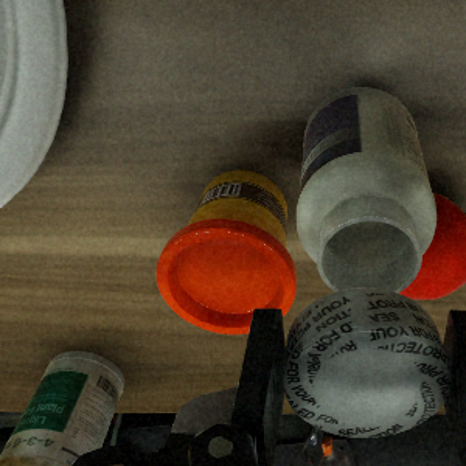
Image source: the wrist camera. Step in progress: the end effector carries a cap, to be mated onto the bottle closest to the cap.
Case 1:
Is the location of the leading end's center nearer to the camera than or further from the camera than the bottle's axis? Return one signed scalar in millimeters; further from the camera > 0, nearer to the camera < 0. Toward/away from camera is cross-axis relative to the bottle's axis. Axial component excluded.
+2.0
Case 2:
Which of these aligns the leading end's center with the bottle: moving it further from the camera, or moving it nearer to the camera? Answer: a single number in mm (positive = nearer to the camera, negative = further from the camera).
+2.0
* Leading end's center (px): [361, 341]
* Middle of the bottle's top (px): [369, 261]
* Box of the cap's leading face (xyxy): [287, 283, 434, 389]
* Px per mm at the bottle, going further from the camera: 2.7
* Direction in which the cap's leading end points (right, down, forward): [-0.03, -0.64, 0.76]
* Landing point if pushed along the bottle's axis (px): [357, 267]
